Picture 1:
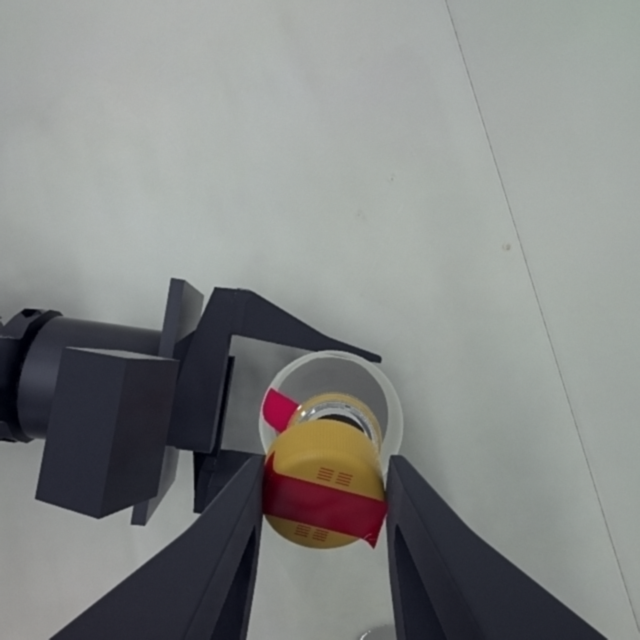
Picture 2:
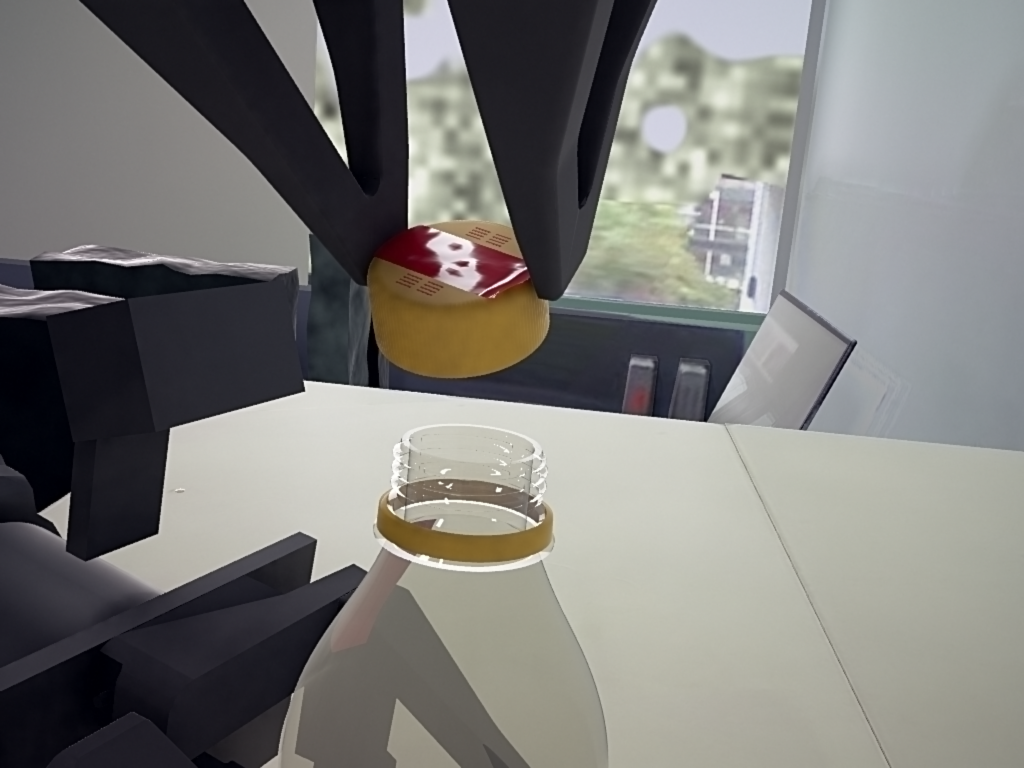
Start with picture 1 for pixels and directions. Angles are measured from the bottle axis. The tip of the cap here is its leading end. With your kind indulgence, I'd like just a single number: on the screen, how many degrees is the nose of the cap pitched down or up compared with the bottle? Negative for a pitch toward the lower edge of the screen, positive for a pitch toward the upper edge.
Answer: +26°

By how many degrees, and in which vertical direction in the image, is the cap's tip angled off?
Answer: 26° up

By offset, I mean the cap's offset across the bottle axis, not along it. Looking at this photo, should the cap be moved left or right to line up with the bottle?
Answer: It should be moved right.
